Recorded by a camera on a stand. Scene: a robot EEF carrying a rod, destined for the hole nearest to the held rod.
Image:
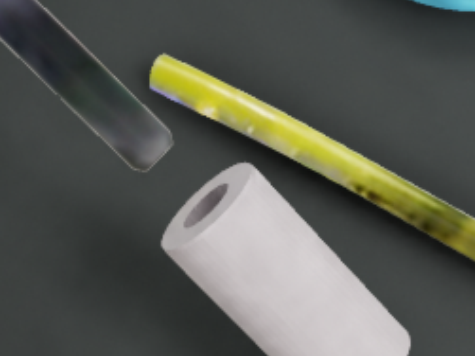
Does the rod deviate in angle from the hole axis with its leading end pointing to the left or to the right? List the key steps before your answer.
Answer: Leading end at (159,157)
20 mm back along its center line: (60,61)
If it were straight, that would be at (63,57)
The difference has a component of 4.7 px to the left
At about 7.02 px/mm, that's 4.7 / 7.02 = 0.7 mm
Its rear end leans asin(0.7 / 20) = 2° that way, so its leading end points to the right
Final answer: Right
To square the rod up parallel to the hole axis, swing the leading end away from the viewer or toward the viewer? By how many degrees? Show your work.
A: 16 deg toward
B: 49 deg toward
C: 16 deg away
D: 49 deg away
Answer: If it were straight, the rod would be seen about 77° from end-on
It's seen about 93° from end-on
Its rear end leans 93 - 77 = 16° away from the viewer, so its leading end points toward the viewer
Final answer: C
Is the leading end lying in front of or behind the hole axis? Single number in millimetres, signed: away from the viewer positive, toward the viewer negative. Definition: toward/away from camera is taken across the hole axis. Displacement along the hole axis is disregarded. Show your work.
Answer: Leading end at (159,157), hole at (205,205)
Gap along the axis ≈ 10.3 mm
Pushed straight in, it lands at (206,206)
Its miss has a component of 1.3 px toward the viewer
Scale that way ≈ 1.88 px/mm
Offset = 1.3 / 1.88 = 0.7 mm
Final answer: -0.7
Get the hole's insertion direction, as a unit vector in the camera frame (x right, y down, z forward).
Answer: [0.68, 0.67, 0.29]
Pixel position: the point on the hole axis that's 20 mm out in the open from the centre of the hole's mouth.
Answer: (113,109)
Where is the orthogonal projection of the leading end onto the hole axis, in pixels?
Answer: (159,156)
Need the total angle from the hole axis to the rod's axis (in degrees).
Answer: 15
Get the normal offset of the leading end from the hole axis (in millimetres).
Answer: 0.7
